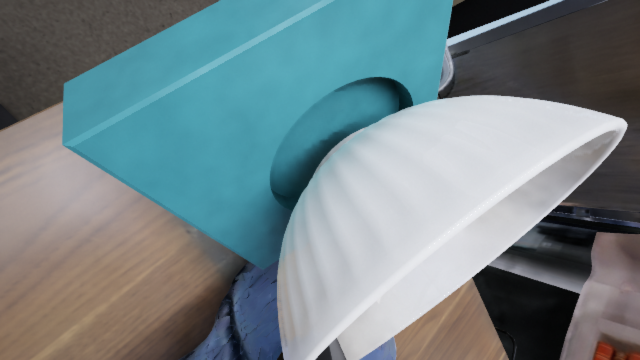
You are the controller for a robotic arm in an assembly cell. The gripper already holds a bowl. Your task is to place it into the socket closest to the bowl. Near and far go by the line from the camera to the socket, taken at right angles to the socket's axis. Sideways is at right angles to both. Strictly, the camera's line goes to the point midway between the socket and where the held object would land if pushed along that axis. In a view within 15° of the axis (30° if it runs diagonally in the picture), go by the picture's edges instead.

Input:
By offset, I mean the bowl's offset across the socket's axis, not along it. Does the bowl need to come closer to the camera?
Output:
Yes.
